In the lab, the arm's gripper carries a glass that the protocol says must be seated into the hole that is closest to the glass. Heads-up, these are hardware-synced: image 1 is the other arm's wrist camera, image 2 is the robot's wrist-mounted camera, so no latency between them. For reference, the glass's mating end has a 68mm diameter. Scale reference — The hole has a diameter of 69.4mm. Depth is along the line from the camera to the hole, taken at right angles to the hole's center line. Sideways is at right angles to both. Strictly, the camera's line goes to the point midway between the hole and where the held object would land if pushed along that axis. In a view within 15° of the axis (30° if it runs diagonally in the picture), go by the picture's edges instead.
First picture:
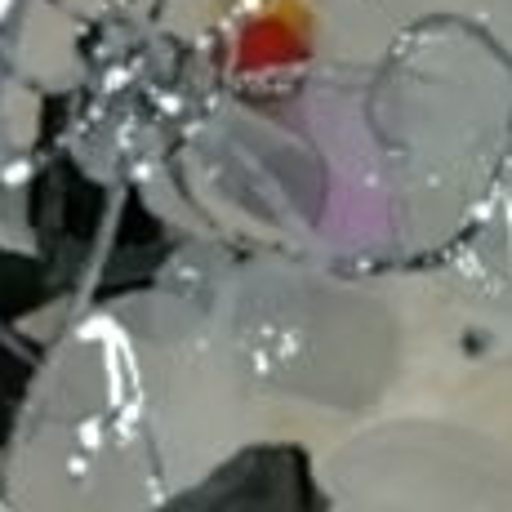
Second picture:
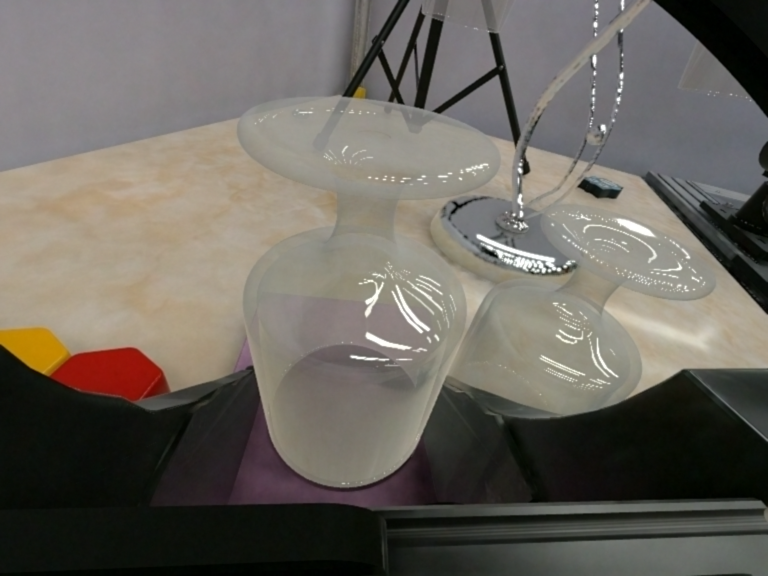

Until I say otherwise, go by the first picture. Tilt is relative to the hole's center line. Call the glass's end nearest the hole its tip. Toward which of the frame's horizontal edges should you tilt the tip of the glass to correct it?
Toward the top edge
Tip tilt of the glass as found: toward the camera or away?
As found, the tip is tilted 3° toward the camera.
